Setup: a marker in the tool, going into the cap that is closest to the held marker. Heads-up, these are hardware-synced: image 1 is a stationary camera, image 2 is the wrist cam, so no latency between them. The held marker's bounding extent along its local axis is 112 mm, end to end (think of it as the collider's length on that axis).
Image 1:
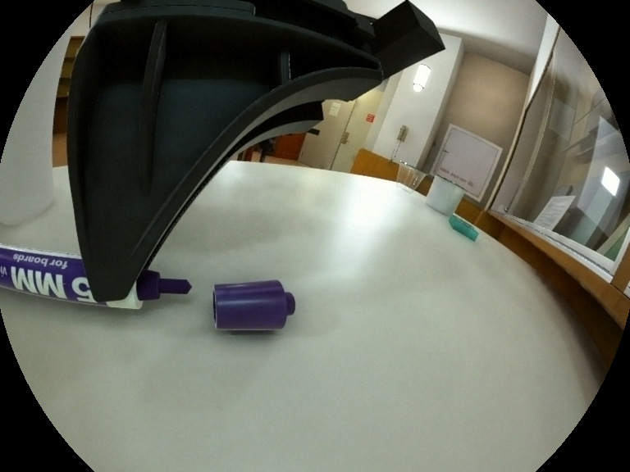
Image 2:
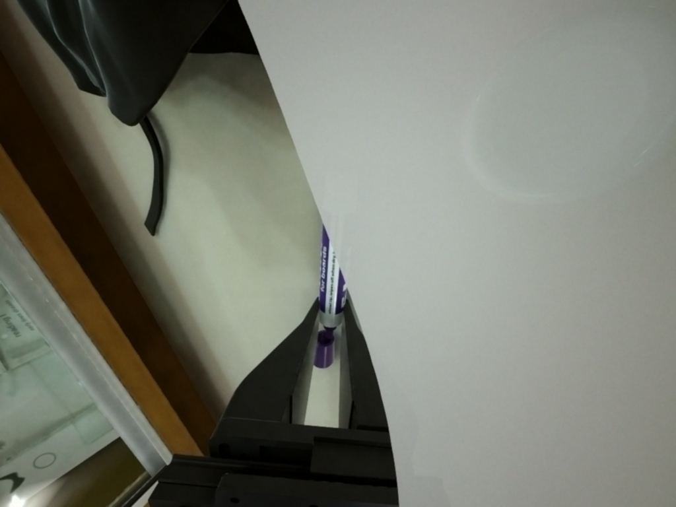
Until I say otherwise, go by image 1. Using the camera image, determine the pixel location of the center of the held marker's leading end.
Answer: (192, 286)
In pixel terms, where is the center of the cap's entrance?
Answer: (214, 306)
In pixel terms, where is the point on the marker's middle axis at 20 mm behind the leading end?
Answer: (137, 284)
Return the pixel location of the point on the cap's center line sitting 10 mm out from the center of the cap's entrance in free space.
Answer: (185, 306)
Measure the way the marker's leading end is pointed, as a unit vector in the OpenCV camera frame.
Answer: [0.86, 0.07, 0.51]
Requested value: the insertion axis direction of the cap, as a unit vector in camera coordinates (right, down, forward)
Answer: [0.87, 0.06, 0.50]
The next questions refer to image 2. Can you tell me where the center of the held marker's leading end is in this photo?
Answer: (329, 338)
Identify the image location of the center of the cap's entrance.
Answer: (324, 337)
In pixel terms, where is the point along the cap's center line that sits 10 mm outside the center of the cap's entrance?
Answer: (324, 328)
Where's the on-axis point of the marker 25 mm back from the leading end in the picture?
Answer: (331, 311)
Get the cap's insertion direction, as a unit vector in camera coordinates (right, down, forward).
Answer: [-0.09, 0.87, 0.49]
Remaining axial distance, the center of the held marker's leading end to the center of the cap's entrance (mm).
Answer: 7.4 mm
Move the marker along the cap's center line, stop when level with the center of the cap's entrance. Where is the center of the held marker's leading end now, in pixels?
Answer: (328, 345)
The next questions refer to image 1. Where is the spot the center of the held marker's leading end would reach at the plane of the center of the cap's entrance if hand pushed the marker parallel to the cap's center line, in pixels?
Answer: (213, 287)
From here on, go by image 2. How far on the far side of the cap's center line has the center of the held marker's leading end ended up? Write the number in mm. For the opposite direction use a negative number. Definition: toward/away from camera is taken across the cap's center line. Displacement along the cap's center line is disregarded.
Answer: -5.9
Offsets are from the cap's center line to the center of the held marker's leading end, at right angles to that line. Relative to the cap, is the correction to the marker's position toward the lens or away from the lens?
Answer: Away from the lens
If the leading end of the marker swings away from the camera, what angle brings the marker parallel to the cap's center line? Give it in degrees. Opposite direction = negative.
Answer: 0
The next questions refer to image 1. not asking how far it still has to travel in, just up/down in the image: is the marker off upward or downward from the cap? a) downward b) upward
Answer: b
